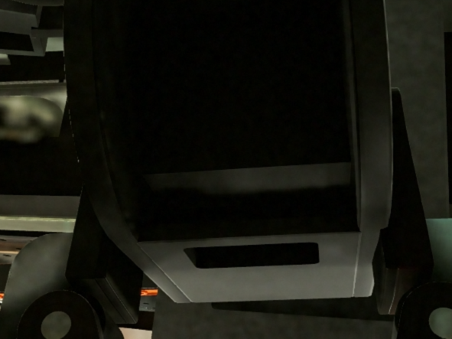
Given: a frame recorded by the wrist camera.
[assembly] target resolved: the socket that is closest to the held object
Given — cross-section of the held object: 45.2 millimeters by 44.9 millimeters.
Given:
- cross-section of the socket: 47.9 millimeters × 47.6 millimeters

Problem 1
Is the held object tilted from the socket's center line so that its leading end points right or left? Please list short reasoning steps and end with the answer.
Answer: Leading end at (267, 205)
50 mm back along its center line: (243, 115)
If it were straight, that would be at (210, 122)
The difference has a component of 33.5 px right
At about 5.5 px/mm, that's 33.5 / 5.5 = 6.1 mm
Its back end leans asin(6.1 / 50) = 7° that way, so its leading end points left
So: left

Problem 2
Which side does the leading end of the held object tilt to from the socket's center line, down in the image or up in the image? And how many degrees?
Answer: down, 1 degree

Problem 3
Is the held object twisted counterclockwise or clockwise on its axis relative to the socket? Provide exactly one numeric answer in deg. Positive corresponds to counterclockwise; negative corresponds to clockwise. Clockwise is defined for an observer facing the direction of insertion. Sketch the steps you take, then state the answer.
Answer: Across its leading end, its midline runs from (176, 210) to (362, 200)
Matched to the socket, that would run from (176, 200) to (362, 211)
So it's rolled about 7° counterclockwise
So: +7

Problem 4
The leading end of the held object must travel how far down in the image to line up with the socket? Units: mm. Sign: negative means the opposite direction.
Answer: -1.1

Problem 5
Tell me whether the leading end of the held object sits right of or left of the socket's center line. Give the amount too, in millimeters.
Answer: left, 6.2 mm
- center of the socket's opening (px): (306, 222)
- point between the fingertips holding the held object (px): (251, 110)
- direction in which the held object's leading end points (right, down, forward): [0.16, 0.43, 0.89]
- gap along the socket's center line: 20.7 mm
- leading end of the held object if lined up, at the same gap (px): (292, 199)
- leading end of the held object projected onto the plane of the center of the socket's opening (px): (283, 228)
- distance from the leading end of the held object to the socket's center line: 6.3 mm
